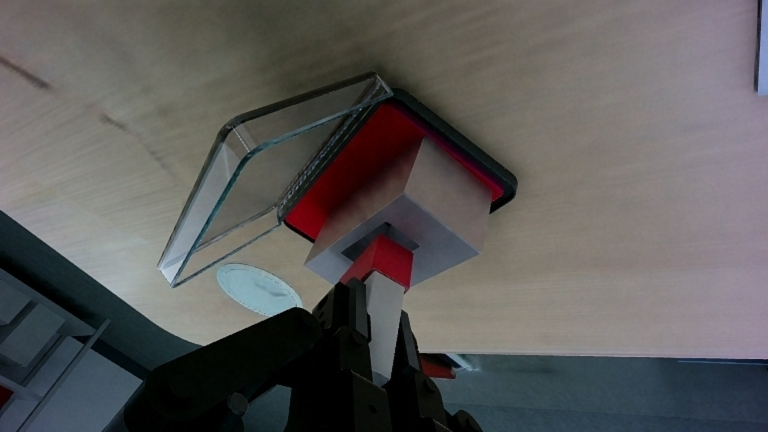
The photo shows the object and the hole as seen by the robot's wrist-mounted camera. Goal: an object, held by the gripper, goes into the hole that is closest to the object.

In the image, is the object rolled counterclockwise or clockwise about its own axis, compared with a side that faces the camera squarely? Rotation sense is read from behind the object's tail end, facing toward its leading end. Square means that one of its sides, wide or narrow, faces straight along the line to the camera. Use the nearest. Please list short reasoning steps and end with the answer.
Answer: Across its leading end, its midline runs from (358, 257) to (391, 276)
Square to the camera, that would run from (355, 263) to (394, 271)
So it's rolled about 24° clockwise
Final answer: clockwise

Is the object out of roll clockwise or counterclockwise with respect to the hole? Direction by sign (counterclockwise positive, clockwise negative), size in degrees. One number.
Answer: 7

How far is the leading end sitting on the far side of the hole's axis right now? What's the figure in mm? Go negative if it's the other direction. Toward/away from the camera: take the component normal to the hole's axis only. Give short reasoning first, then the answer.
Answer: Leading end at (375, 267), hole at (378, 249)
Gap along the axis ≈ 5.9 mm
Pushed straight in, it lands at (378, 257)
Its miss has a component of 7.0 px farther from the camera
Scale that way ≈ 1.25 px/mm
Offset = 7.0 / 1.25 = 5.6 mm
Final answer: 5.6

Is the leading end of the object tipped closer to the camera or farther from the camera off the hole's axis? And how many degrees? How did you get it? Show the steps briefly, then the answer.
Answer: Leading end at (375, 267)
20 mm back along its center line: (368, 299)
If it were straight, that would be at (361, 303)
The difference has a component of 5.3 px closer to the camera
At about 1.16 px/mm, that's 5.3 / 1.16 = 4.6 mm
Its tail end leans asin(4.6 / 20) = 13° that way, so its leading end points farther from the camera
Final answer: 13° farther

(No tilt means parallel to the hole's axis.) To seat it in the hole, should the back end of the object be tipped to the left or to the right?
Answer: left

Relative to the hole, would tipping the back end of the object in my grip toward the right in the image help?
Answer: No

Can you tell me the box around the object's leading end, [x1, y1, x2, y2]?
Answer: [338, 232, 414, 297]

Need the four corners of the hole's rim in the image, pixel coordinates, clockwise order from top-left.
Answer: (340, 252), (386, 221), (420, 246), (371, 274)

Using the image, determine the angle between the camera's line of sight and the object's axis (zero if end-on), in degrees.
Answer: 43

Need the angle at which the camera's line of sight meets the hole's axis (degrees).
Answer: 54
